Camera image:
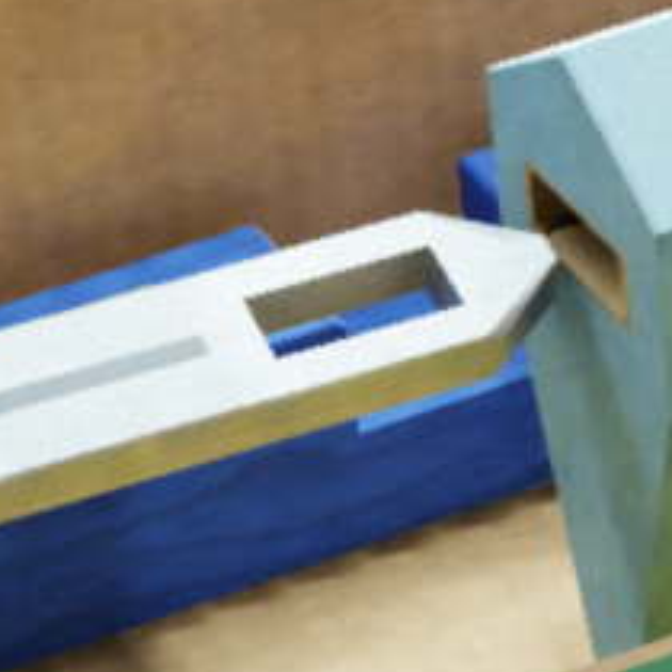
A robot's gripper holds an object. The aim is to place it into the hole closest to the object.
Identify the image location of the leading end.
x=551, y=266

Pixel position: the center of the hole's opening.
x=576, y=244

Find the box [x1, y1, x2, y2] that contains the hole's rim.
[529, 167, 624, 323]

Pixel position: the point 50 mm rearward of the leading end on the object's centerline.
x=114, y=392

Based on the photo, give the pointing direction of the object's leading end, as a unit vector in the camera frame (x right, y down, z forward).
[0.90, -0.27, 0.33]

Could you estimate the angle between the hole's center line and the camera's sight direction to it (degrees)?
70°

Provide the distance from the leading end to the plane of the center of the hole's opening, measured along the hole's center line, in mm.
0.9 mm

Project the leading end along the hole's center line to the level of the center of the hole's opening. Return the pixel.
x=559, y=263

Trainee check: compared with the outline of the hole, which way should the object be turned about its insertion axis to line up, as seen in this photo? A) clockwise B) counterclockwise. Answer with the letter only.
B

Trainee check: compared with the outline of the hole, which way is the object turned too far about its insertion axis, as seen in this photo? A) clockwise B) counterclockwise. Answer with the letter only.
A

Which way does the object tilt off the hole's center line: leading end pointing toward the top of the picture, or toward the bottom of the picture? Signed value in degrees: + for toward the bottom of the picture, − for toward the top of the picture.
2

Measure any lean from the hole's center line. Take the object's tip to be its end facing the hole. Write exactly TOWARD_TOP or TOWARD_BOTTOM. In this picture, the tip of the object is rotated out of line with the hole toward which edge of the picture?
TOWARD_BOTTOM

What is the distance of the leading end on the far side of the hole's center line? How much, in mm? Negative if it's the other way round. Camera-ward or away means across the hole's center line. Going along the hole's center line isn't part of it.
6.9

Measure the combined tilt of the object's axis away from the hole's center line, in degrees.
2°
